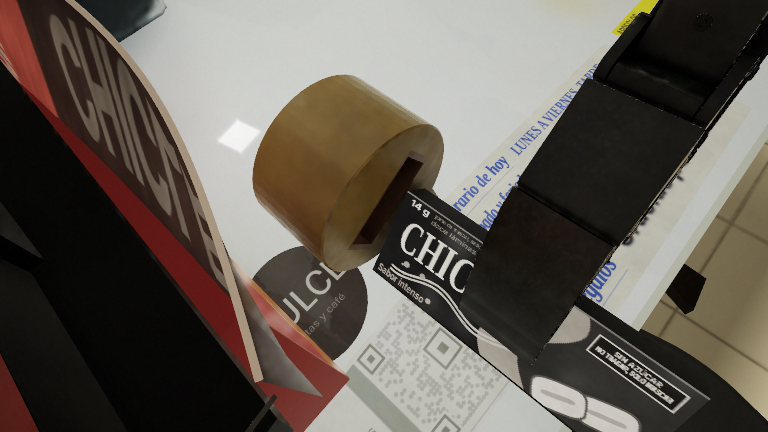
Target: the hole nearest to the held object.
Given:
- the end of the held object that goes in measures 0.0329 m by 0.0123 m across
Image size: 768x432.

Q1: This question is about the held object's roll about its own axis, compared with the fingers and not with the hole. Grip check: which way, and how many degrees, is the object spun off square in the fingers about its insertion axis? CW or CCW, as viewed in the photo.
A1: CCW 9.2°

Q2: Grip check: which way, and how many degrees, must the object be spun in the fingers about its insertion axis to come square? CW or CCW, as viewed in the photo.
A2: CW 9.2°

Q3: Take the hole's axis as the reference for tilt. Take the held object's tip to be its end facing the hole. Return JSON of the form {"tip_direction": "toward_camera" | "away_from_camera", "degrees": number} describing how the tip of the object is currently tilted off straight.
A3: {"tip_direction": "away_from_camera", "degrees": 3.1}

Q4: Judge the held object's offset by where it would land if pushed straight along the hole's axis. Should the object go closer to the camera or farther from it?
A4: Closer

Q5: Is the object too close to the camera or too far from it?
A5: Too far

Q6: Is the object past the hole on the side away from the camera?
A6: Yes

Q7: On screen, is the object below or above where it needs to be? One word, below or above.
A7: below

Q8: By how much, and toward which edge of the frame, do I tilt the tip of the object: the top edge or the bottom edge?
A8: 2.0° toward the top edge

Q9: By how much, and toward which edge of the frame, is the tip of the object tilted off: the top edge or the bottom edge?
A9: 2.0° toward the bottom edge

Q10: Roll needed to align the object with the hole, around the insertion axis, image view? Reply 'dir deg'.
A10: cw 11.0
